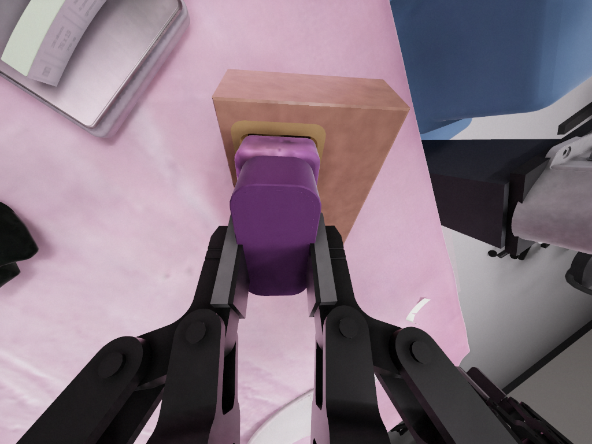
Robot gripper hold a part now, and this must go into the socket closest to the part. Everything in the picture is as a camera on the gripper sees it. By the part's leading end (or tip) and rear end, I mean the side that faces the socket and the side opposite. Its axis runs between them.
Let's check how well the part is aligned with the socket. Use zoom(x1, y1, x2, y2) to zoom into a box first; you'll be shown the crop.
zoom(110, 0, 400, 290)
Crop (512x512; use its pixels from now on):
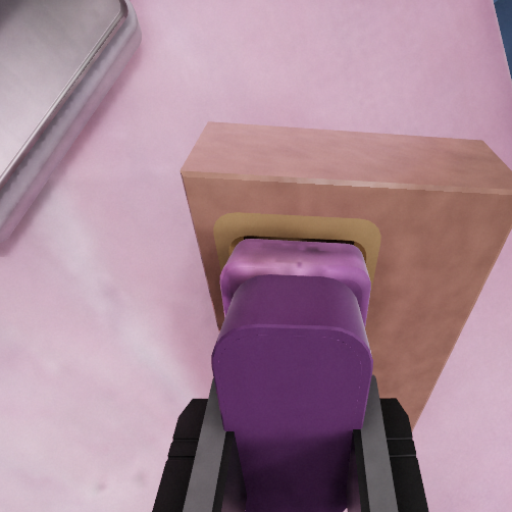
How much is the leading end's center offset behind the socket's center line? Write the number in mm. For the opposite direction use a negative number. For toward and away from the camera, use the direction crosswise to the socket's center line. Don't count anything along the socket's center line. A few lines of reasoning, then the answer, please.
Leading end at [298, 347], socket at [298, 336]
Gap along the axis ≈ 8.8 mm
Pushed straight in, it lands at [299, 328]
Its miss has a component of 7.8 px toward the viewer
Scale that way ≈ 2.33 px/mm
Offset = 7.8 / 2.33 = 3.3 mm
So: -3.3
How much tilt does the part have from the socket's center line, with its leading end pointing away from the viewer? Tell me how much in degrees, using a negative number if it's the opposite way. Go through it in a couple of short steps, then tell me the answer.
Leading end at [298, 347]
30 mm back along its center line: [297, 417]
If it were straight, that would be at [297, 432]
The difference has a component of 13.6 px toward the viewer
At about 2.23 px/mm, that's 13.6 / 2.23 = 6.1 mm
Its rear end leans asin(6.1 / 30) = 12° that way, so its leading end points away from the viewer
So: 12
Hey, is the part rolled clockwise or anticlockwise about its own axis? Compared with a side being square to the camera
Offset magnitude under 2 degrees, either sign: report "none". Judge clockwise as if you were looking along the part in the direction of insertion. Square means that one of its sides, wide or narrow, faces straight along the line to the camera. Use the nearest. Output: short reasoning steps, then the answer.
Across its leading end, its midline runs from [245, 346] to [351, 349]
Square to the camera, that would run from [245, 345] to [351, 349]
So it's rolled about 1° anticlockwise
So: none
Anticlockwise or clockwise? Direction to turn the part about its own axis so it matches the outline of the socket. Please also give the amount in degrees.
0 degrees
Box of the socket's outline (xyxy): [225, 234, 369, 398]
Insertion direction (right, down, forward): [-0.04, -0.79, 0.62]
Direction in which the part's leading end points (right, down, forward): [-0.05, -0.64, 0.76]
